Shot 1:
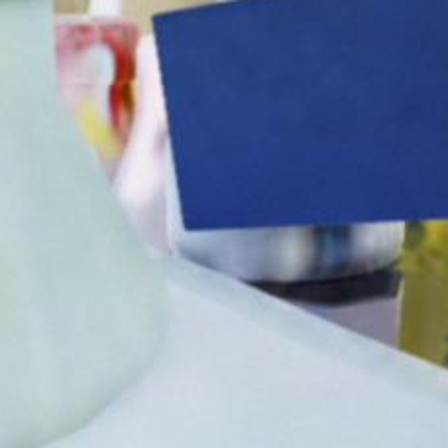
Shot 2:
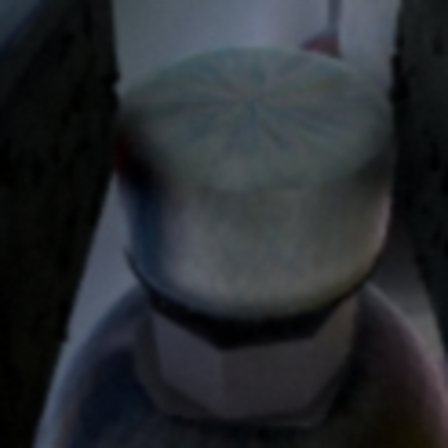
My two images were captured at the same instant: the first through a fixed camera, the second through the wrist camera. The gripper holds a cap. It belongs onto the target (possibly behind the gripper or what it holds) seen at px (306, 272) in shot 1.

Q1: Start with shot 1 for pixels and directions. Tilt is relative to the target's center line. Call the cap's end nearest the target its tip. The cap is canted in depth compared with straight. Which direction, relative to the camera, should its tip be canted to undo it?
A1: Away from the camera

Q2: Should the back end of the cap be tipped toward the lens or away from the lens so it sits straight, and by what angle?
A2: Toward the lens, 2.4°

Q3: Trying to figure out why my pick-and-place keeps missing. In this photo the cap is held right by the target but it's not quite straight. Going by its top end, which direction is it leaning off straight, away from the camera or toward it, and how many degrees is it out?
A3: Away from the camera, 2.4°

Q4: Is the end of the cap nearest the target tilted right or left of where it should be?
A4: right

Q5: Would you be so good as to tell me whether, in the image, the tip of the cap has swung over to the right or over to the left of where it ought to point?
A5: It has swung 4.3° over to the right.

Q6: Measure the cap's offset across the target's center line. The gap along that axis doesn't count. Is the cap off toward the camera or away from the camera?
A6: away from the camera

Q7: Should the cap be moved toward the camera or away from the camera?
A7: toward the camera

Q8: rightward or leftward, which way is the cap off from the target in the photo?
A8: leftward

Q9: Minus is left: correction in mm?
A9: 3.3 mm

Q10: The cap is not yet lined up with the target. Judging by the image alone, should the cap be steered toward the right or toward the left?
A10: Toward the right
